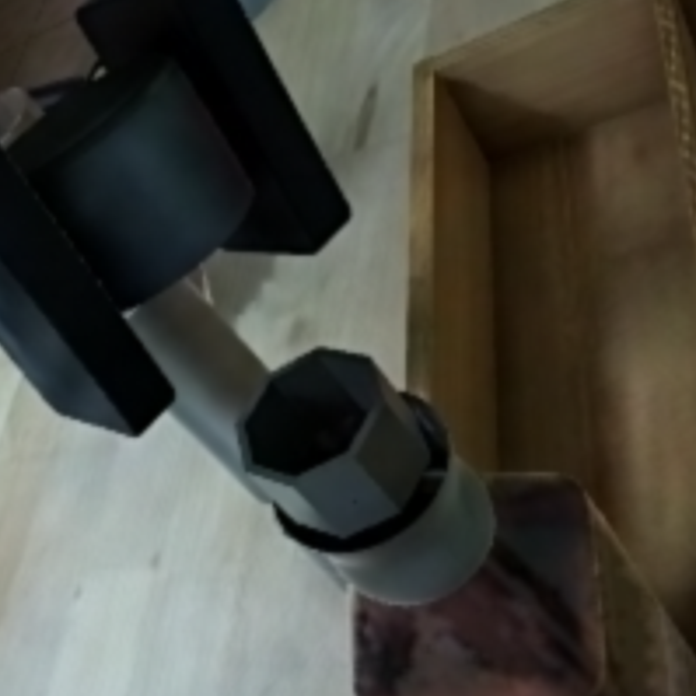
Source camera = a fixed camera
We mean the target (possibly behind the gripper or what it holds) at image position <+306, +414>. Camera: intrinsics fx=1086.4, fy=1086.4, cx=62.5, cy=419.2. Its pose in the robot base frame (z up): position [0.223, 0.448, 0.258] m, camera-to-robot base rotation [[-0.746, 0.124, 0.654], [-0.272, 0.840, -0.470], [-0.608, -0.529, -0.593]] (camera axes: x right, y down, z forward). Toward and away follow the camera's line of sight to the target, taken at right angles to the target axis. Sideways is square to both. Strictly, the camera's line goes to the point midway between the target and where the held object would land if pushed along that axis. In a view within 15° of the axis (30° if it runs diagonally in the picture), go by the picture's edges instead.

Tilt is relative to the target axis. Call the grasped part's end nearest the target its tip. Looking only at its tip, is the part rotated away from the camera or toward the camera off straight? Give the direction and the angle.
Toward the camera, 14.6°

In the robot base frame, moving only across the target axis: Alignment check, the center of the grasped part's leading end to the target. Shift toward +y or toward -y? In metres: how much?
0.0042 m +y

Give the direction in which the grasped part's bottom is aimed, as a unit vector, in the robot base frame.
[-0.09, 0.26, -0.96]

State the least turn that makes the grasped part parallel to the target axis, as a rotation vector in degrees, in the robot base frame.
[-15, -5, 0]

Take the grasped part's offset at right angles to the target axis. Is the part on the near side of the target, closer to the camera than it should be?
No

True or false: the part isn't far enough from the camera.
False
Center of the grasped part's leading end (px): (155, 248)
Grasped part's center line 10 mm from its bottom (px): (109, 181)
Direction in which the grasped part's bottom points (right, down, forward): [0.58, 0.72, 0.39]
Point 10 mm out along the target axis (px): (269, 372)
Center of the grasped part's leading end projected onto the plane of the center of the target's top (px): (284, 392)
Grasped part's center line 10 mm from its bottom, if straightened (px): (107, 194)
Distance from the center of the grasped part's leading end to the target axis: 0.0059 m
